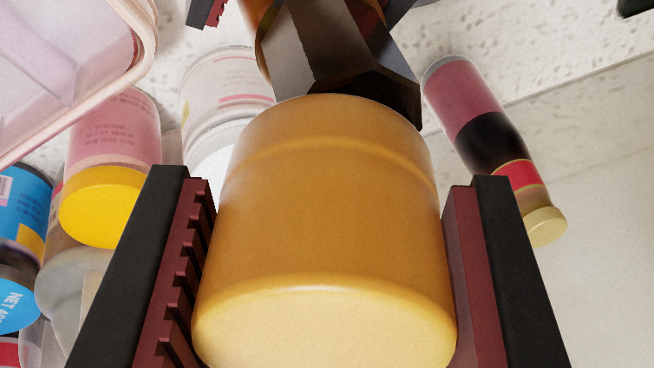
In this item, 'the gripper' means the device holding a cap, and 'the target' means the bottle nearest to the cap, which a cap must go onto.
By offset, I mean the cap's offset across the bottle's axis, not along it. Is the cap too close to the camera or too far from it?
Too close
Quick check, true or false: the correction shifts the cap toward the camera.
False
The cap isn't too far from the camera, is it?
No, it isn't.
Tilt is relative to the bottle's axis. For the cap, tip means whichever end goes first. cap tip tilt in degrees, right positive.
15
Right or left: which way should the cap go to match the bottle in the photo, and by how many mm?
Right, 7 mm
